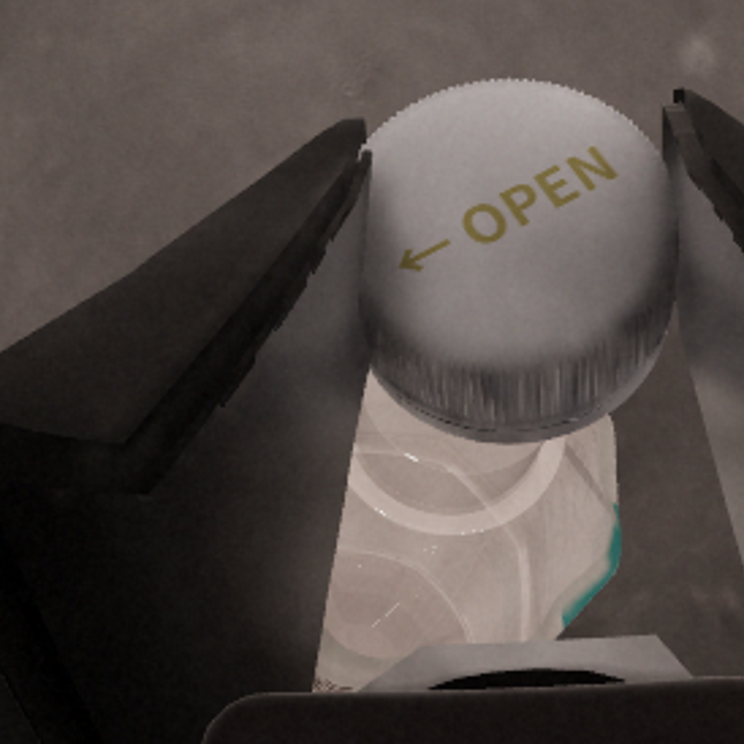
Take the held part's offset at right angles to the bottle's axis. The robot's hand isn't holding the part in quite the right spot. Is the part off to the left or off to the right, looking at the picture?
It's off to the right.
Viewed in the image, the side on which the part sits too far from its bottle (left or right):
Right
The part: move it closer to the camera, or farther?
Farther
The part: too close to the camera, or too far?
Too close
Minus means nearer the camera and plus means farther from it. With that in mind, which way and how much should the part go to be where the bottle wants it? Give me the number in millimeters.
+5.2 mm
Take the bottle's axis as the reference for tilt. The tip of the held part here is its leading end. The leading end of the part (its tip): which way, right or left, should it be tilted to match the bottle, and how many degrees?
Left, 13°
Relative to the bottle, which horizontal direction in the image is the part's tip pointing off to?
Right
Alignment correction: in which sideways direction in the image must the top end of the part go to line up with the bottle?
Right
